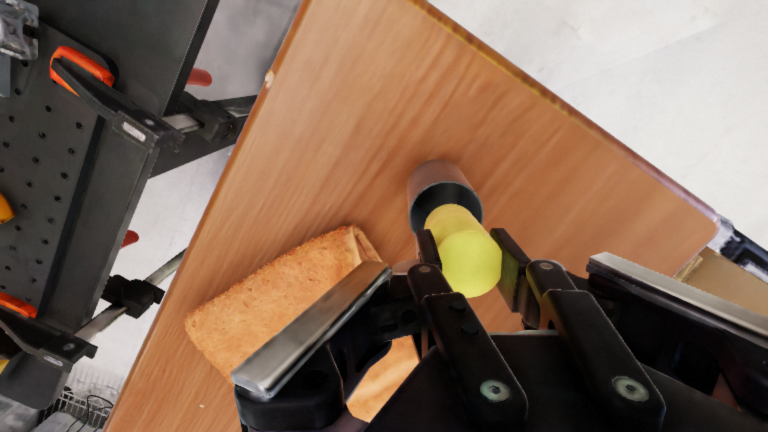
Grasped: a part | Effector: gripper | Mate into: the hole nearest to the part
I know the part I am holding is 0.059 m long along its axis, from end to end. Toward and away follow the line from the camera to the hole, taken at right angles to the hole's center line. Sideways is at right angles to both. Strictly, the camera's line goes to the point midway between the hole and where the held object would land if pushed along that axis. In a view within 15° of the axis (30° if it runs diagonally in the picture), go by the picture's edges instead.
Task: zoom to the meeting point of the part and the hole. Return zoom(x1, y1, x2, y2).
zoom(360, 140, 570, 350)
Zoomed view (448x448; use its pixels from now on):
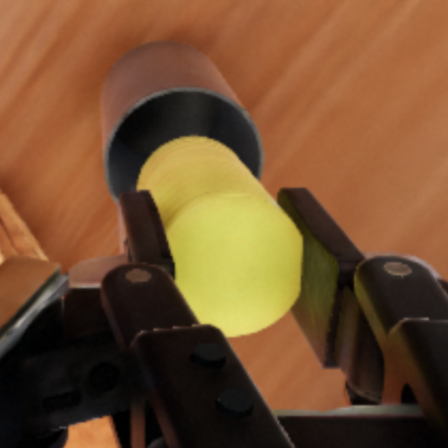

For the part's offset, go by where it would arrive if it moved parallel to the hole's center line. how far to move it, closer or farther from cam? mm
closer, 5.9 mm

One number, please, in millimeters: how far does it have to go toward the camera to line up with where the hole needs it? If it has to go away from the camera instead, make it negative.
+5.9 mm

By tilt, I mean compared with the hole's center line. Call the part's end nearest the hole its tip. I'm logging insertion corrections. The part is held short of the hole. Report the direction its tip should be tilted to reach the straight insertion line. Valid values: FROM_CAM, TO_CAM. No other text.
TO_CAM

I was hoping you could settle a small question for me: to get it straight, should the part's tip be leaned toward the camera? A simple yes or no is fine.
Yes

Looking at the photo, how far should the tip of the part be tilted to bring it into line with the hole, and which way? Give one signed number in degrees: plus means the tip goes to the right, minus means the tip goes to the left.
2°

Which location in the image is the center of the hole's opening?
(183, 163)

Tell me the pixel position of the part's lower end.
(191, 189)

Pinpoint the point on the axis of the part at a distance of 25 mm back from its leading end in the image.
(205, 216)

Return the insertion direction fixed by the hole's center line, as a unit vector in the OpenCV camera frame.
[0.04, -0.36, 0.93]

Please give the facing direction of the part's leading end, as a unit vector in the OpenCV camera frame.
[0.05, -0.23, 0.97]

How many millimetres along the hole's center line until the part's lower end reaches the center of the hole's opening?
4.8 mm

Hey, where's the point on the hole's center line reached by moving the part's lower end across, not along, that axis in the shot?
(185, 170)

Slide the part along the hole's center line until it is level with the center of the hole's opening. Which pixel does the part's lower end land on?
(189, 182)
